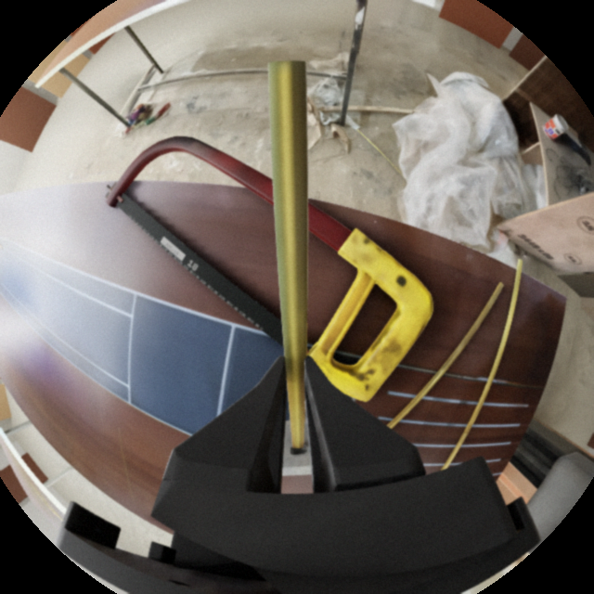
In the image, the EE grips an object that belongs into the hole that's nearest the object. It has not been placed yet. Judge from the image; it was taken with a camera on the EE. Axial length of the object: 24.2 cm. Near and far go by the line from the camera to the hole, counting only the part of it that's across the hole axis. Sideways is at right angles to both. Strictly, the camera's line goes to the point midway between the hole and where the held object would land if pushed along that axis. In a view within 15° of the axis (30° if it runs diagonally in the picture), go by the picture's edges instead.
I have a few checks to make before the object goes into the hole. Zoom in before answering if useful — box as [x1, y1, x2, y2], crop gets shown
[260, 400, 360, 500]
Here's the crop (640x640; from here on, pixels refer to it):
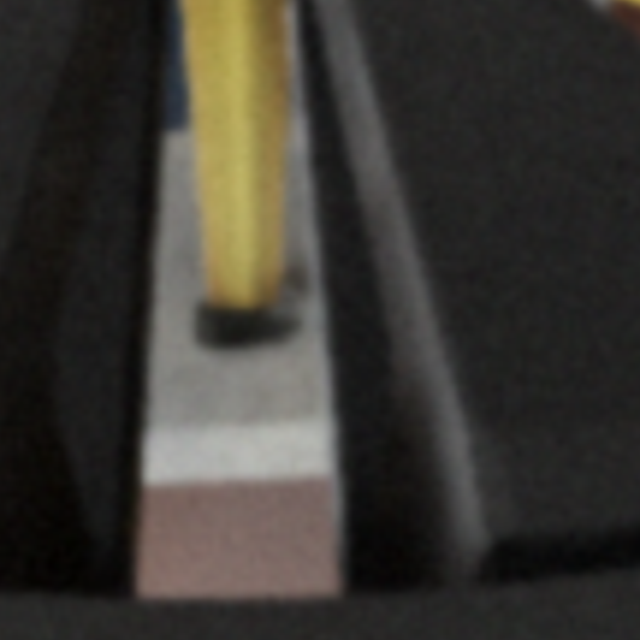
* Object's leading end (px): x=244, y=292
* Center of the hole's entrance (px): x=247, y=317
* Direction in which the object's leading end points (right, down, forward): [0.01, 0.80, 0.59]
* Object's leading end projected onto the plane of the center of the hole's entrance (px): x=247, y=298
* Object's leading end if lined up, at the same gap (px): x=244, y=311

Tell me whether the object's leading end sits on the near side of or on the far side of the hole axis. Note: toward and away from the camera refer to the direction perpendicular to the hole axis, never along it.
Far side

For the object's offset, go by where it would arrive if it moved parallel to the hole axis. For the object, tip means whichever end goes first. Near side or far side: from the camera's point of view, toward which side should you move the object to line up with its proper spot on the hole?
Near side

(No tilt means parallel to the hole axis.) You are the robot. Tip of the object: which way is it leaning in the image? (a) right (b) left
b

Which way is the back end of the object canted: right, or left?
It's canted right.

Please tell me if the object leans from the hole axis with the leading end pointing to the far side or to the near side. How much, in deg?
Far side, 15.2°

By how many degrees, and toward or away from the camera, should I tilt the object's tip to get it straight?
15.2 degrees, toward the camera.
